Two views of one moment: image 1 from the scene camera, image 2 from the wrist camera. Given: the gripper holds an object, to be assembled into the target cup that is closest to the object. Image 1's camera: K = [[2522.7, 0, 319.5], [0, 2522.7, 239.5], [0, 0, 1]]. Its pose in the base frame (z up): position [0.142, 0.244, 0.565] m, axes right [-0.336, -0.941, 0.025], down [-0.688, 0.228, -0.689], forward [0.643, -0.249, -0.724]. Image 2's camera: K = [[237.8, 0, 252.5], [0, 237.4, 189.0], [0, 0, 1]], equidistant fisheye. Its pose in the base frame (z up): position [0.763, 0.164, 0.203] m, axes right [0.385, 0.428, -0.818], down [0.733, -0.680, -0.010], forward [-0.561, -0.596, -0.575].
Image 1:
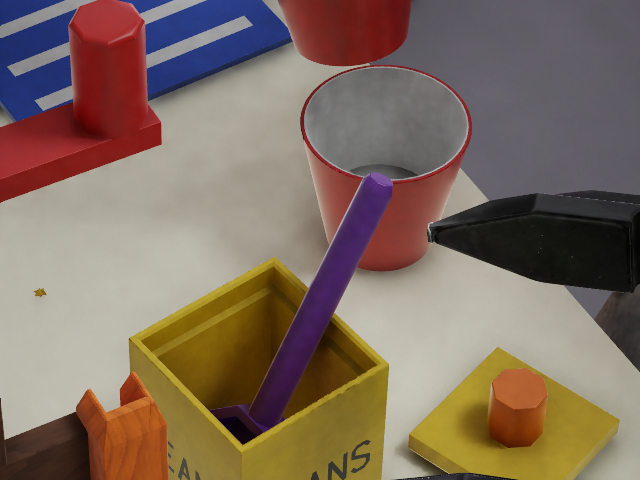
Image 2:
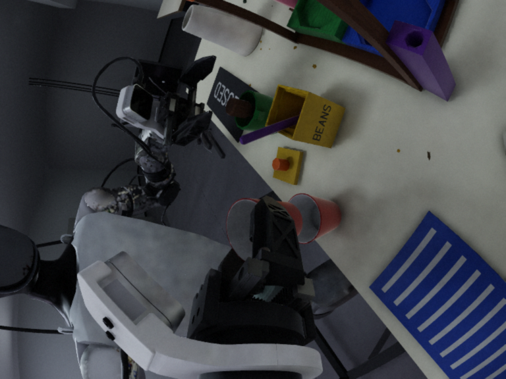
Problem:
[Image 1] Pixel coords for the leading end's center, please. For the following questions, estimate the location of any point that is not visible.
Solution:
(350, 35)
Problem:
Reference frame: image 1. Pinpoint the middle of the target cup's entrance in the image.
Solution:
(386, 122)
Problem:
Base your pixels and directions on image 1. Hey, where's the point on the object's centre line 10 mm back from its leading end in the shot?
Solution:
(347, 7)
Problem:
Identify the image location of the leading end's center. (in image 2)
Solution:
(286, 220)
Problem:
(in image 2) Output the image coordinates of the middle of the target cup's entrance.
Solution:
(301, 218)
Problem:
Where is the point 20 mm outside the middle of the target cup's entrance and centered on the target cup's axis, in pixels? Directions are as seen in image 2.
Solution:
(287, 220)
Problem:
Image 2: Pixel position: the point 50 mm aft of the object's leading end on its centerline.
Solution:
(248, 232)
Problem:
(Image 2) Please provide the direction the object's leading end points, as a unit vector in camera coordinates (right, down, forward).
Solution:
[0.69, -0.09, 0.71]
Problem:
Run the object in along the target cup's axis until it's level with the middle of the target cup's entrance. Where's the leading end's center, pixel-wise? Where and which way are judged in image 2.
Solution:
(310, 218)
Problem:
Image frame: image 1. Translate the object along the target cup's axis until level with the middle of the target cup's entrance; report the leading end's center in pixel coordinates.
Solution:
(347, 114)
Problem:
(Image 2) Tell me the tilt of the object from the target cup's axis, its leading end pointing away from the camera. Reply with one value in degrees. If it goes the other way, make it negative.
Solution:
10
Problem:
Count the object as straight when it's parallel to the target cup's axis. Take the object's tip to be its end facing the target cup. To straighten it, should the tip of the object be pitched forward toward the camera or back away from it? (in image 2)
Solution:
The tip should be pitched forward toward the camera.
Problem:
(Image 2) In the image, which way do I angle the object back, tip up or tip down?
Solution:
Tip down
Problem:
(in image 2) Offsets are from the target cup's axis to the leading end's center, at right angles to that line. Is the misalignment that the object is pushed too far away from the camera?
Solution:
No
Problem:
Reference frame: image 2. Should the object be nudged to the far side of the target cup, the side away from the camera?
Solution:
Yes
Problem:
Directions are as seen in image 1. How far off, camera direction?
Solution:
2.8 mm too far from the camera.
